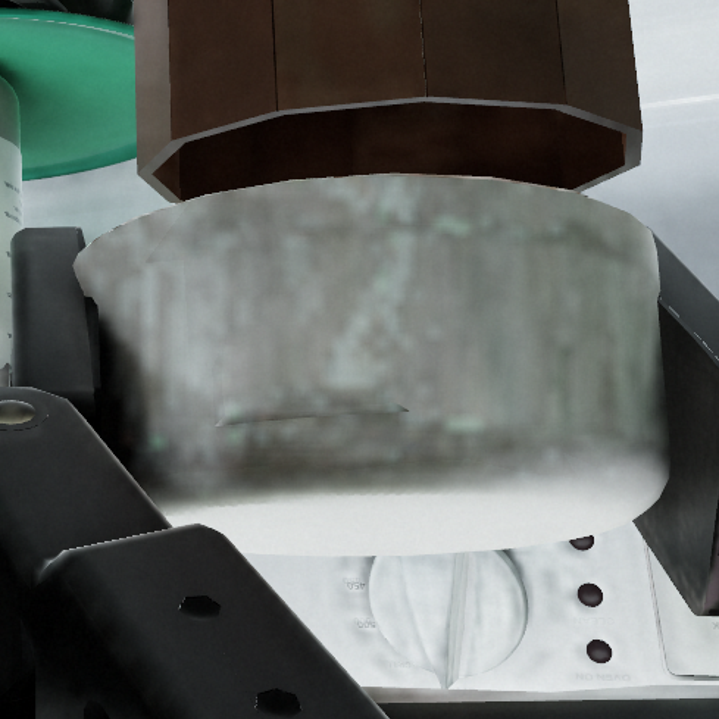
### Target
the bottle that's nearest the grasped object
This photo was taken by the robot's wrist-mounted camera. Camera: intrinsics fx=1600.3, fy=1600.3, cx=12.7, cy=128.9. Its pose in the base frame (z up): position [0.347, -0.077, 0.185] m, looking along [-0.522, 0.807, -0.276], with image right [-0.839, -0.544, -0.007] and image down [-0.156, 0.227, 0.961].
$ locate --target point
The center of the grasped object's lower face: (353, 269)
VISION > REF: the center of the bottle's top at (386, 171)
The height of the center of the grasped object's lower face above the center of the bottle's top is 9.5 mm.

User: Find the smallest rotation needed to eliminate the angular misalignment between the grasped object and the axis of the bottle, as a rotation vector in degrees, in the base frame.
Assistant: [-5, -3, 0]
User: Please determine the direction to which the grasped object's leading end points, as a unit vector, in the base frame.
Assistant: [-0.06, 0.08, -0.99]
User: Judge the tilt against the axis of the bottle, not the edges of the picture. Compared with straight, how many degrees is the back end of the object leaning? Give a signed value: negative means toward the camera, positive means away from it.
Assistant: -5.8°
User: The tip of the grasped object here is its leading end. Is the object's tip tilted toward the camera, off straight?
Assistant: No.
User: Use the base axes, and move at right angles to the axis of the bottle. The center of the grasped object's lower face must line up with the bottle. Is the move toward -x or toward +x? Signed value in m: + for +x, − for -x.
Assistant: -0.0024
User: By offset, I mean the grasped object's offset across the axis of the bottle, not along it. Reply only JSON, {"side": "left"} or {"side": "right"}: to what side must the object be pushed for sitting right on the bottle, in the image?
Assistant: {"side": "right"}
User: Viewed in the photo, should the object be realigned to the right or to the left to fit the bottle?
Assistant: Right
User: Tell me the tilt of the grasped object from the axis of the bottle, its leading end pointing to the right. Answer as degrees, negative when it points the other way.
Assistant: -1.1
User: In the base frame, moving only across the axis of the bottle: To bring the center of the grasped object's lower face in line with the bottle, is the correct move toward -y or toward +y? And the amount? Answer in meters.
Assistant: -y, 0.0027 m
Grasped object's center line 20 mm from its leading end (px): (368, 480)
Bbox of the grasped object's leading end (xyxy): [70, 170, 655, 340]
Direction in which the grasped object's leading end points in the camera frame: [0.01, -0.93, 0.37]
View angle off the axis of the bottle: 75.8°
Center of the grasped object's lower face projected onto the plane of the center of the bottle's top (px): (348, 173)
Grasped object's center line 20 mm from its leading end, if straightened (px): (364, 482)
